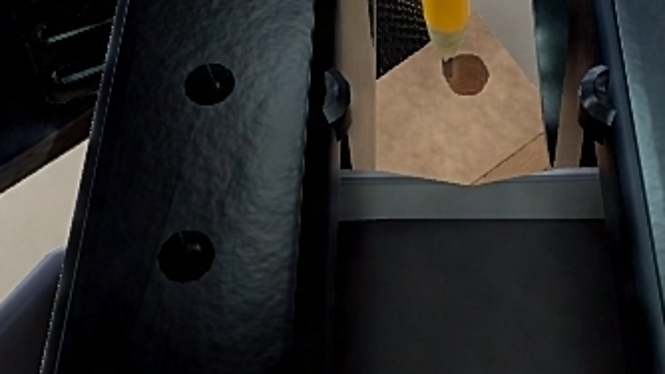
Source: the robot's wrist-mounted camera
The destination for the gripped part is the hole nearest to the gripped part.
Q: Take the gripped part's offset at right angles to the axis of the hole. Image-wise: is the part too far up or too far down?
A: Too far down
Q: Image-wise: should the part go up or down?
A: Up
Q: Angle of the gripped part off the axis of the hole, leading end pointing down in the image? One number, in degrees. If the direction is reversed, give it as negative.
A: 9
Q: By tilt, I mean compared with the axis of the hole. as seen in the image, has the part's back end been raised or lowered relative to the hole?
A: it's been raised.
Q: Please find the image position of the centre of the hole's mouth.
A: [466, 74]
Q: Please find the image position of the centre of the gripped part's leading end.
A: [448, 75]
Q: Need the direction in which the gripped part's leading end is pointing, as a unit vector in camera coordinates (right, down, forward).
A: [0.10, 0.54, 0.83]
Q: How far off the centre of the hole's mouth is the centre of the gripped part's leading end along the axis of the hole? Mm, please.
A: Unclear when looking along the axis: about 0 to 13 mm. A look from the side would settle it.
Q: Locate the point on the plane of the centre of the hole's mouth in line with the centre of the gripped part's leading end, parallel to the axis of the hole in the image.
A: [448, 83]
